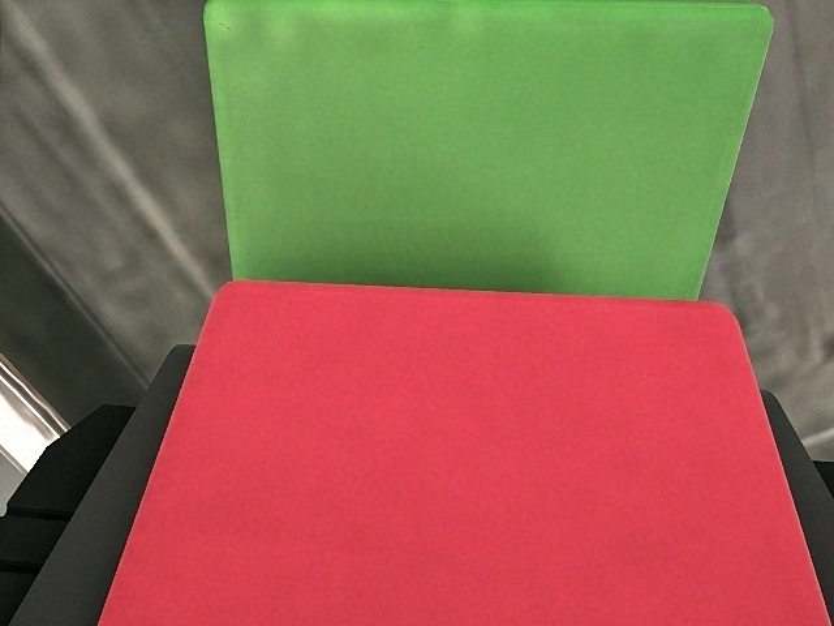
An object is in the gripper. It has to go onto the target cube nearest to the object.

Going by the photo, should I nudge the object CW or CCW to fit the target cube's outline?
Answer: Nudge it 2.4° CW.

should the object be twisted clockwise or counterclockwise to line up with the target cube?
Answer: clockwise

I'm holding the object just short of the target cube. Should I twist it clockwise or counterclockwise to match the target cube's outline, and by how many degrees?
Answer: Clockwise, 2.4 degrees.

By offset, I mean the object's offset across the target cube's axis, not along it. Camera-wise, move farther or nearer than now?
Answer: Nearer

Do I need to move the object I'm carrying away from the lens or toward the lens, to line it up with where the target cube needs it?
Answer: I need to move it toward the lens.

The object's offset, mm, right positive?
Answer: -6 mm

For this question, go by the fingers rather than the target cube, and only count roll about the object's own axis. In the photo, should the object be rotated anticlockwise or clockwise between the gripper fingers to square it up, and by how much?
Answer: It should be rotated 2.2° clockwise between the fingers.

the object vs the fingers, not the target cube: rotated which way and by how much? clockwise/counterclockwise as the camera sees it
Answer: counterclockwise, 2.2°

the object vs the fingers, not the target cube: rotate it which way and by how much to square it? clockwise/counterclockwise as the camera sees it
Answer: clockwise, 2.2°

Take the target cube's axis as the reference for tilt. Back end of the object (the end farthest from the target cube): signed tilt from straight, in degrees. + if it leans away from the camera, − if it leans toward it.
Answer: 12.0°

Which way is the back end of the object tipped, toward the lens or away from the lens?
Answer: Away from the lens

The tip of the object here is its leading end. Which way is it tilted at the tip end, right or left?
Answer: right

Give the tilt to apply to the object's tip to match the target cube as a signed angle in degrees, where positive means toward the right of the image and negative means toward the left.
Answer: -13.0°
